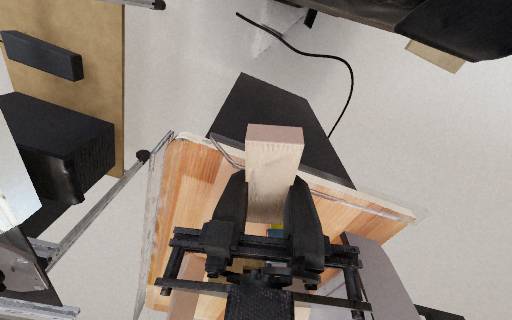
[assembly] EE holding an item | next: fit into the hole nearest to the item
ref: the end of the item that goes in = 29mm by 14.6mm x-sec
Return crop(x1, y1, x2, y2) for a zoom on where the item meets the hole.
crop(160, 110, 370, 320)
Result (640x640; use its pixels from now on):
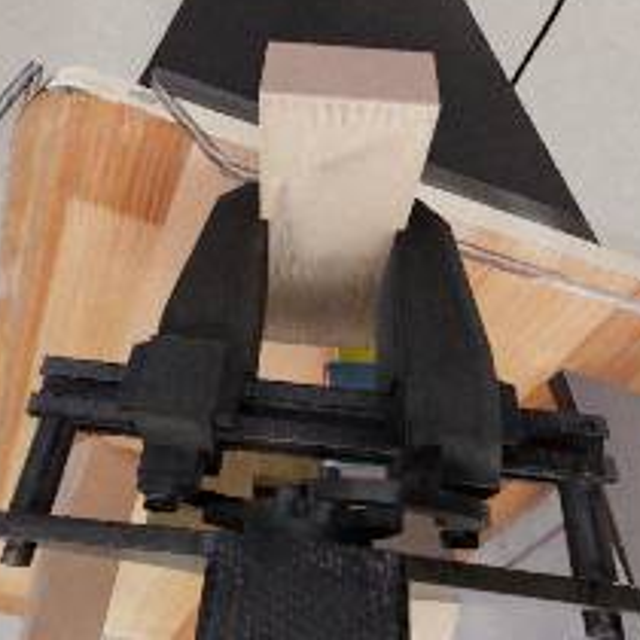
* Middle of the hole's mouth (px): (294, 502)
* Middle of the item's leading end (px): (317, 322)
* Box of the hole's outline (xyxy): [248, 474, 338, 532]
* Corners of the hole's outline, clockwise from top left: (253, 474), (338, 479), (338, 532), (248, 526)
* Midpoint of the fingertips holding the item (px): (330, 220)
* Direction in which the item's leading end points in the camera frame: [-0.02, 0.68, 0.73]
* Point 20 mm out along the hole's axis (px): (295, 485)
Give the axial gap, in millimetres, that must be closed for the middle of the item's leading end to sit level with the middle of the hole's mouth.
Unclear when looking along the axis: roughly 71 to 97 mm. A look from the side would settle it.
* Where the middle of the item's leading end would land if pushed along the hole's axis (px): (307, 440)
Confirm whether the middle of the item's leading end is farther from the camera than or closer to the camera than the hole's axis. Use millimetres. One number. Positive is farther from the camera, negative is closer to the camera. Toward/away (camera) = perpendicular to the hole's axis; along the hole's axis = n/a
21.7
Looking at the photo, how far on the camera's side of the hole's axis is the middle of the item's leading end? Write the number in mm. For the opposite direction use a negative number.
-21.7
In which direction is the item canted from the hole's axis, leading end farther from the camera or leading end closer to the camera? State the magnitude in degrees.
Farther, 1°
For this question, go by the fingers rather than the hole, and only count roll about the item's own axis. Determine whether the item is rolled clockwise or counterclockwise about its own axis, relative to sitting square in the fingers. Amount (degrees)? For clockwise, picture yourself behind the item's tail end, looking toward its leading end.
Counterclockwise, 1°
